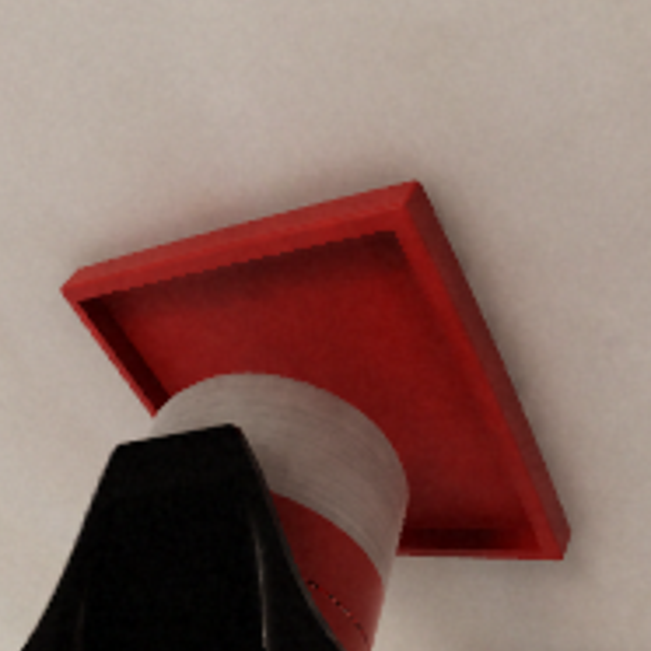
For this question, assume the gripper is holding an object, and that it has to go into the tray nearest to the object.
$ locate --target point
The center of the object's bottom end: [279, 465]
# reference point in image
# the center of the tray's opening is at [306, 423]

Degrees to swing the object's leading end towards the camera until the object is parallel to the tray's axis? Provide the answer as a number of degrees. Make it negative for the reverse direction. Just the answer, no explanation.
+6

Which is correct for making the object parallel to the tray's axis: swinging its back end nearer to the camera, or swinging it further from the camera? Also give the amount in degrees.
Further, 6°

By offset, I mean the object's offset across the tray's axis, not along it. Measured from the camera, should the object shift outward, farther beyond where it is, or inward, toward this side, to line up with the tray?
Outward

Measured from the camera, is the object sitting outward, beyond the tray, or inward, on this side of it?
Inward

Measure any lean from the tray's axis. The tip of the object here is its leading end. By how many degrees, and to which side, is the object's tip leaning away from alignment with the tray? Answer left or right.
9 degrees, left

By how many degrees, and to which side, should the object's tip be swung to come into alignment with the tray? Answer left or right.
9 degrees, right

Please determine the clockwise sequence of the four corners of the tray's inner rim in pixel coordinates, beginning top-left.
[75, 300], [393, 227], [544, 552], [252, 542]

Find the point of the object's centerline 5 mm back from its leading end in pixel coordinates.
[273, 484]

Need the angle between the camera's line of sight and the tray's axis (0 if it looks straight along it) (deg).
53°

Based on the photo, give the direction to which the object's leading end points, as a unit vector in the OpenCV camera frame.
[0.31, -0.70, 0.64]

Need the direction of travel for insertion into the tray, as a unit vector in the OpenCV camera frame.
[0.47, -0.69, 0.55]

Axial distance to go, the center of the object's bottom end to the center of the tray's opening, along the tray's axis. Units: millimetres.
16 mm

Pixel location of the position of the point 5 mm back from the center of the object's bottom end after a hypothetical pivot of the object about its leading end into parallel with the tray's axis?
[268, 483]
